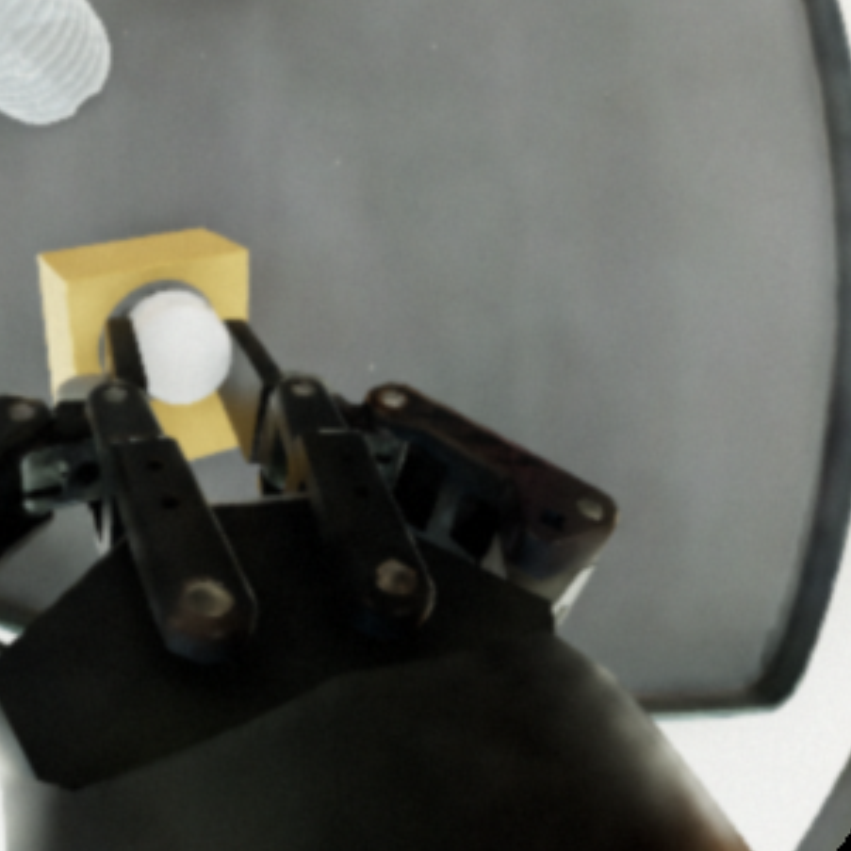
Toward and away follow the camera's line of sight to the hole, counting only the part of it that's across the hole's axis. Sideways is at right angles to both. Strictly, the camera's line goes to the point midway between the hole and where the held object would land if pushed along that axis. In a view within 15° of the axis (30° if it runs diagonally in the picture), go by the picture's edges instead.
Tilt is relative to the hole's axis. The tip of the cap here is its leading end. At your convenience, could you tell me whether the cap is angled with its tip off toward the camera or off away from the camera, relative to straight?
Away
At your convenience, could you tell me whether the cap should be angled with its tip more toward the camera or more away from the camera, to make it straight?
Toward
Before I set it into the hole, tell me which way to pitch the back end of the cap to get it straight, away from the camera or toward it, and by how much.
Away from the camera by 16°
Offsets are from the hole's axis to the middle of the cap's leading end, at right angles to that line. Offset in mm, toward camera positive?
7.2 mm
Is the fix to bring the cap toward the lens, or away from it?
Away from the lens, 7.2 mm.
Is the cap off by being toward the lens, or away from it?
Toward the lens, 7.2 mm.
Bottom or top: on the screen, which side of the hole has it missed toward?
top
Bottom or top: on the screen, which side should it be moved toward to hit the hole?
bottom
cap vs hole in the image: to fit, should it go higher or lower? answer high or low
low
